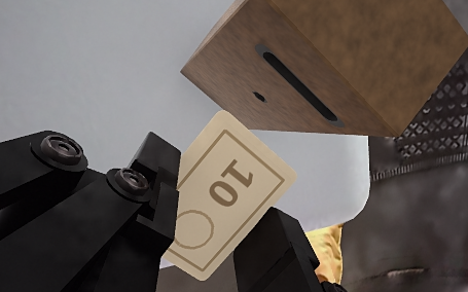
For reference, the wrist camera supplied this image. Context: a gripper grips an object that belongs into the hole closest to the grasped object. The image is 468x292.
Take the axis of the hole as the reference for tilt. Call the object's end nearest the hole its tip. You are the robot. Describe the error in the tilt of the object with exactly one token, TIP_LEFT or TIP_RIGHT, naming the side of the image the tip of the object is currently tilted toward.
TIP_RIGHT

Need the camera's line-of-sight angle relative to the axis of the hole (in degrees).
69

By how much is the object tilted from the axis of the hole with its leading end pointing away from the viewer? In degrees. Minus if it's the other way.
-8

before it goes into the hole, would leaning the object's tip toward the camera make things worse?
yes

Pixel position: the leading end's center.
(262,142)

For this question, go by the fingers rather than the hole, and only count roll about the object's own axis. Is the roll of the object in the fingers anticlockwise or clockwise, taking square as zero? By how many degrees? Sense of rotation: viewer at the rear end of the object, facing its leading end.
1° clockwise

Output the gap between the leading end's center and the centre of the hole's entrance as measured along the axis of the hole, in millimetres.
18.5

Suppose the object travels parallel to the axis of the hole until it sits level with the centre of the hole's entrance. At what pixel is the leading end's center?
(309,80)

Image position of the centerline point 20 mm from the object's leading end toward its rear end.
(209,204)

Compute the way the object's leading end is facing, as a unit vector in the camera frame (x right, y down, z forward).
[0.64, -0.75, -0.16]

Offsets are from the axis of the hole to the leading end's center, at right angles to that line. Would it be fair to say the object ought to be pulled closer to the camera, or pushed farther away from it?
pushed

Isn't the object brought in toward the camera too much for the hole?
Yes
